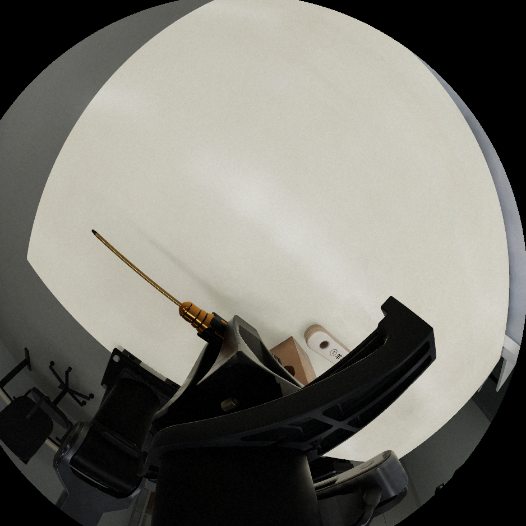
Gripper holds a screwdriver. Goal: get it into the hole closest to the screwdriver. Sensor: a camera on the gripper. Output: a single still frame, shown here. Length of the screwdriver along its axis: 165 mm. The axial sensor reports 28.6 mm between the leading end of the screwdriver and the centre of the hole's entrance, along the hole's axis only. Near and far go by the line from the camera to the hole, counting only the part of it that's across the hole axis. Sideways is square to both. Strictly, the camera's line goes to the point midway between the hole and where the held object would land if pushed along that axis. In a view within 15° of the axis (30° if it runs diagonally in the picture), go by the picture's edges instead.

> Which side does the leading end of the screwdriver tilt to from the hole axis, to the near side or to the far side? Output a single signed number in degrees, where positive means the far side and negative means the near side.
1
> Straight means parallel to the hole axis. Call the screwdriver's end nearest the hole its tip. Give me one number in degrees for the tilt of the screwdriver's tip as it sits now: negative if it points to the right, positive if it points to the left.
-10°
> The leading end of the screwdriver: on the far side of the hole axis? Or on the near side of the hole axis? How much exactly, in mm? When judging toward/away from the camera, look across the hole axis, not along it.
near side, 16.8 mm
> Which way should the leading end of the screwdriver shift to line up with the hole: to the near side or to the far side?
far side
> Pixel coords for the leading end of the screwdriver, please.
(273, 368)
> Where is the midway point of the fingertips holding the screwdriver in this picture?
(232, 338)
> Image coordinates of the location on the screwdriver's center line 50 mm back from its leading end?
(223, 336)
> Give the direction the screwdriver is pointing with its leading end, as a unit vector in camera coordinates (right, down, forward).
[0.74, 0.62, 0.26]
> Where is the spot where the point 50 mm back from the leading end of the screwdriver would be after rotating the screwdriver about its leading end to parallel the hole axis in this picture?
(232, 326)
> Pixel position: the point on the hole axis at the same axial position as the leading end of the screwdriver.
(266, 358)
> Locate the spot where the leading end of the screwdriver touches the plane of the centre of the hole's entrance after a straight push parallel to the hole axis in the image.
(291, 385)
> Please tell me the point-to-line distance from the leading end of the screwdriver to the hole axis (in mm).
16.9 mm
